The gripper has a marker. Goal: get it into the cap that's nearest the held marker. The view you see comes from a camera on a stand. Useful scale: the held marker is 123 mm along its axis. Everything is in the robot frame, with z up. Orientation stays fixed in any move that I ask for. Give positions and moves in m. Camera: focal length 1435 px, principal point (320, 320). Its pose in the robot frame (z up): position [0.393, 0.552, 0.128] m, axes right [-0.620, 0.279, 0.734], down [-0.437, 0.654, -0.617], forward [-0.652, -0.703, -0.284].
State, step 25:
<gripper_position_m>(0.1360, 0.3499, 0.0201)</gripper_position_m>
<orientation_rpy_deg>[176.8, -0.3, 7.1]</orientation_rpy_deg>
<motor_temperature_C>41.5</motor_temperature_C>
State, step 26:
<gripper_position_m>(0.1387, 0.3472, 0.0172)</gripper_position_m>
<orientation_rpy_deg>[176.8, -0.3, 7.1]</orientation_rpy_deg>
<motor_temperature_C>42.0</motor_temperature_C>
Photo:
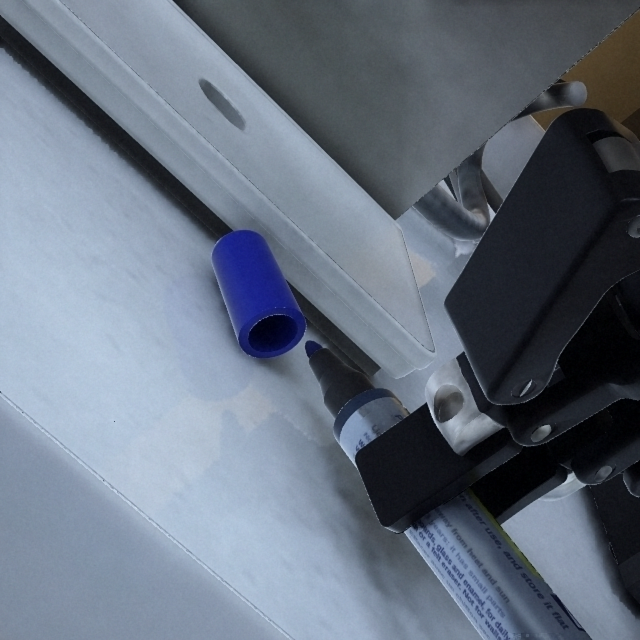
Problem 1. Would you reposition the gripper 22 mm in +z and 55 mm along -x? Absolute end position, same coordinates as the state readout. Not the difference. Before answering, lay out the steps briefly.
Now at (0.1387, 0.3472, 0.0172)
Move by (-0.0550, 0.0000, 0.0220)
x: 0.1387 - 0.0550 = 0.0837
y: 0.3472 + 0.0000 = 0.3472
z: 0.0172 + 0.0220 = 0.0392
Answer: (0.0837, 0.3472, 0.0392)
